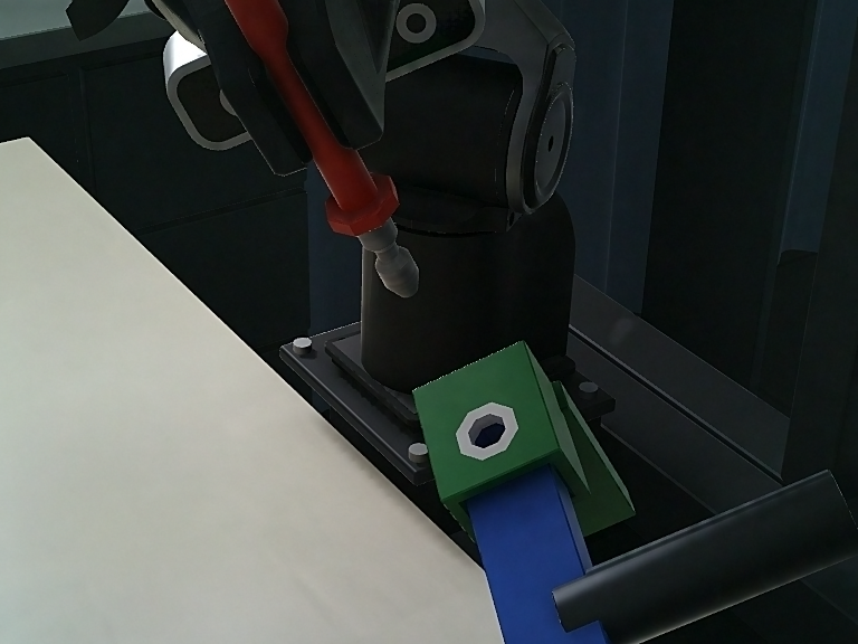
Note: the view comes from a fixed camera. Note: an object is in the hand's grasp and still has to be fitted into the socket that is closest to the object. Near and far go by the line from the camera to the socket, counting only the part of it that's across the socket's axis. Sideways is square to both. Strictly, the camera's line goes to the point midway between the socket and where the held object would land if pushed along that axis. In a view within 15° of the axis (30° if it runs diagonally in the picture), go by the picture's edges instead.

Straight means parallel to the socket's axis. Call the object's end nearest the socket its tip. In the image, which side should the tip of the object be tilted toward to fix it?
Right

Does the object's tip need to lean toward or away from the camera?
It needs to lean away from the camera.

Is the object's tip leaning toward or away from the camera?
It's leaning toward the camera.

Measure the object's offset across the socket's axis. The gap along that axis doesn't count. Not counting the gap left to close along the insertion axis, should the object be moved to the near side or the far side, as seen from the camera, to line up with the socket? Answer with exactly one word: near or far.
near

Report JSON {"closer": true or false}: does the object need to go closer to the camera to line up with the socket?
{"closer": true}

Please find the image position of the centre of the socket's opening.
x=486, y=431

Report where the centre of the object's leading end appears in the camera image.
x=409, y=291

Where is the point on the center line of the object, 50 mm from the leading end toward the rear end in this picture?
x=279, y=52

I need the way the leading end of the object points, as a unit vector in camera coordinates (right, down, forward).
[0.36, 0.66, 0.66]

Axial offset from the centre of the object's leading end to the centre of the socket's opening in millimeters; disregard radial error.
31.5 mm

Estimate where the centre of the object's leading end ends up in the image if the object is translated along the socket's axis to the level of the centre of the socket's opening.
x=483, y=396
